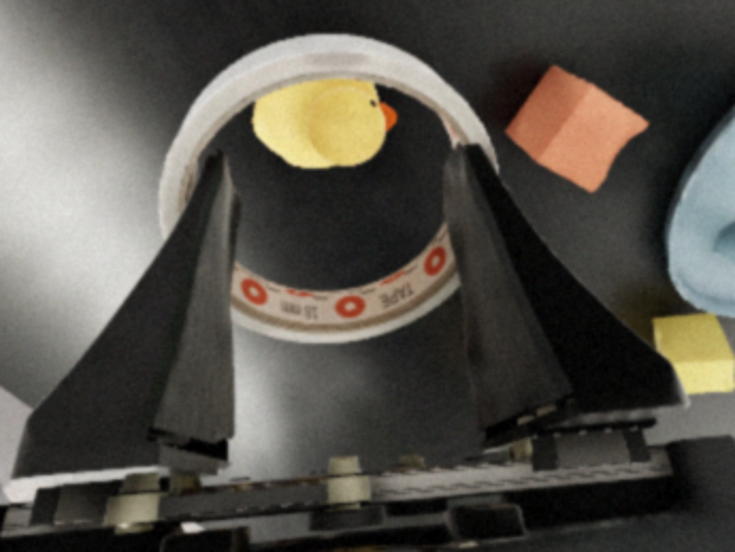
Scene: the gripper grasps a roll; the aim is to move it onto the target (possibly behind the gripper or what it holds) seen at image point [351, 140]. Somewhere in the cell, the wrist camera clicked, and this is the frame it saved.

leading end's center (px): (332, 191)
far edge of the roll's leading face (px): (366, 298)
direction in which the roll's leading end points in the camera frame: [-0.16, -0.51, 0.84]
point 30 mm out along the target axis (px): (365, 180)
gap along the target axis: 25 mm
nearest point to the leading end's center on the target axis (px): (363, 173)
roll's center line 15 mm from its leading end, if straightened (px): (338, 217)
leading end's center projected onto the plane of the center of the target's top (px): (325, 156)
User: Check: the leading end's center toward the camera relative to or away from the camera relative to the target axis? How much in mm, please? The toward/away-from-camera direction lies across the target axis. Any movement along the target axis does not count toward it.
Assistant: away, 3 mm
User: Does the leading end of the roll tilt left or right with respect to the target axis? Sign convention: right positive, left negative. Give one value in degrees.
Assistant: 1
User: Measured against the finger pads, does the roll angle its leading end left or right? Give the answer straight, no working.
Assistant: left
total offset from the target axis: 11 mm
